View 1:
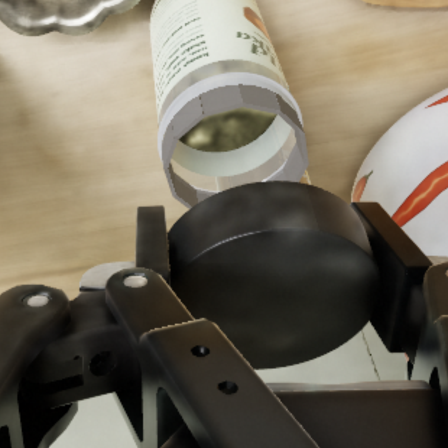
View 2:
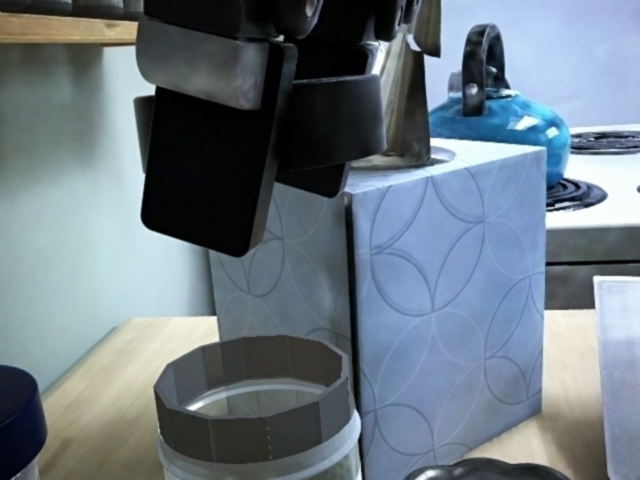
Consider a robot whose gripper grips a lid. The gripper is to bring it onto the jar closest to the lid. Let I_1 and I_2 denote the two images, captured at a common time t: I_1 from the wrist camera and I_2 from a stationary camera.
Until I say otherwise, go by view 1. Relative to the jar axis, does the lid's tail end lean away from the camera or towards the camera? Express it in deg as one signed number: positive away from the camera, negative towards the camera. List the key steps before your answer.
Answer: If it were straight, the lid would be seen about 46° from end-on
It's seen about 47° from end-on
Its tail end leans 47 - 46 = 1° away from the camera, so its leading end points towards the camera
Final answer: 1

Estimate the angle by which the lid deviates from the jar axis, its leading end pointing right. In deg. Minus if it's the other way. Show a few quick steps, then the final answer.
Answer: Leading end at x=260, y=260
10 mm back along its center line: x=266, y=290
If it were straight, that would be at x=267, y=290
The difference has a component of 0.9 px left
At about 4.29 px/mm, that's 0.9 / 4.29 = 0.2 mm
Its tail end leans asin(0.2 / 10) = 1° that way, so its leading end points right
Final answer: 1

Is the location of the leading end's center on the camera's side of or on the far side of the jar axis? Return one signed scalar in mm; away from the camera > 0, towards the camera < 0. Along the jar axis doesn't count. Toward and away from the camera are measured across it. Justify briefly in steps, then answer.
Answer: View 1: leading end at x=260, y=260, jar at x=236, y=166
View 2: leading end at x=265, y=158, jar at x=253, y=370
Let g be the gap along the axis, d the offset away from view 1's camera, and s the offset to the right in view 1
s ≈ 0.5 mm
In view 1 it looks 24.1 mm out along the axis: 0.61 g + 0.79 d = 24.1
In view 2 it looks 43.8 mm out along the axis: 0.91 g + 0.07 d - 0.41 s = 43.8
Solving: g = 48.9 mm, d = -7.3 mm
Final answer: -7.3

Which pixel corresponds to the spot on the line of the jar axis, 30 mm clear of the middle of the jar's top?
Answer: x=251, y=230

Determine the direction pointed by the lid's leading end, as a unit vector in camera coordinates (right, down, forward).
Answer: [-0.01, -0.70, 0.72]

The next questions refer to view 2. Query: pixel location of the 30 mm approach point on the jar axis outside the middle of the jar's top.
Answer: x=239, y=246

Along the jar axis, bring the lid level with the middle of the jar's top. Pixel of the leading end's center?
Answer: x=285, y=369

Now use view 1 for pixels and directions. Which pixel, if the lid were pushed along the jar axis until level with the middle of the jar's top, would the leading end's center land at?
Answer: x=233, y=146

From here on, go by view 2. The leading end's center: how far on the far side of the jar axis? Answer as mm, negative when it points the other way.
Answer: -1.7

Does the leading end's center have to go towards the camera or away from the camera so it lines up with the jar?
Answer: away
